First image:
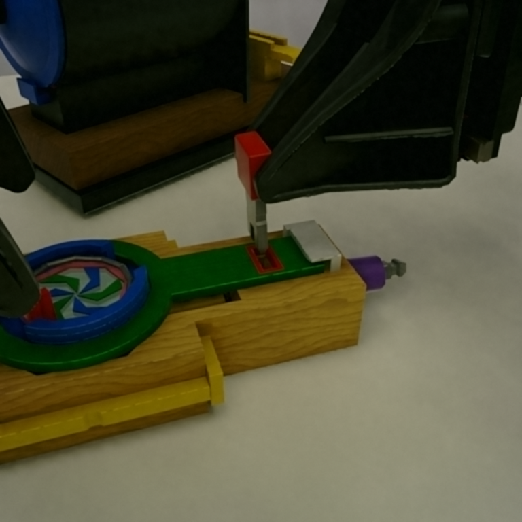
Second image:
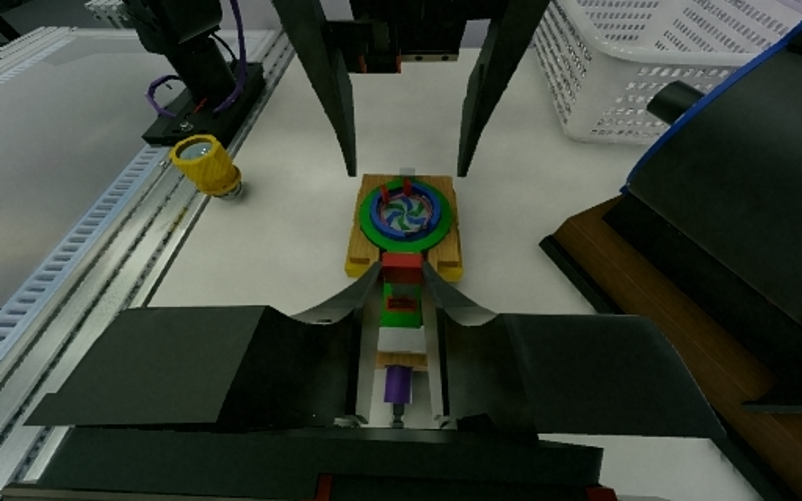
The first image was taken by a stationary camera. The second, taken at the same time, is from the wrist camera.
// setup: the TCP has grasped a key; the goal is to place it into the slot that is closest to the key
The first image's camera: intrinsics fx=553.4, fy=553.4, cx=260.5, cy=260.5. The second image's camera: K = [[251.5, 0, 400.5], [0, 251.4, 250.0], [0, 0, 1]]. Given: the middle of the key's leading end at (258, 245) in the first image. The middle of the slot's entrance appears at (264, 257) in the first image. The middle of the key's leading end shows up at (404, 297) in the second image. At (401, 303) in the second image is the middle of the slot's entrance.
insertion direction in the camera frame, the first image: [0.00, 0.81, 0.58]
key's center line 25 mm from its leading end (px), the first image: (255, 199)
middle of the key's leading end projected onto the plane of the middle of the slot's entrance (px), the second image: (404, 300)
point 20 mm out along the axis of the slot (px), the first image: (264, 221)
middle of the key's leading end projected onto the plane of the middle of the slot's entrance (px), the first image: (258, 256)
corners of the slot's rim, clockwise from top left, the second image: (389, 299), (413, 299), (413, 308), (389, 307)
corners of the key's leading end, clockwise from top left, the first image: (250, 237), (257, 236), (266, 253), (259, 255)
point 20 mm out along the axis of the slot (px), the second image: (401, 293)
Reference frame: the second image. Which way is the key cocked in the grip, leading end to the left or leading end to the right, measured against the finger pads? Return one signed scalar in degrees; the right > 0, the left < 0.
0.0
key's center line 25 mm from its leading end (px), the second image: (403, 282)
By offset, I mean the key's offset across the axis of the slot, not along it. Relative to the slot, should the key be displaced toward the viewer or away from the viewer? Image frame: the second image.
Toward the viewer
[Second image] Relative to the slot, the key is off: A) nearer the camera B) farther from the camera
B
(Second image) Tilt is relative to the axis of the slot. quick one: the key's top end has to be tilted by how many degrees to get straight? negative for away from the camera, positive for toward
+3.1°
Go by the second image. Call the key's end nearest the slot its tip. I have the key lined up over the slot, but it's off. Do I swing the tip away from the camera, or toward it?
Away from the camera.
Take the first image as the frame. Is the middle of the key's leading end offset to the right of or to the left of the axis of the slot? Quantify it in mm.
2.8 mm left
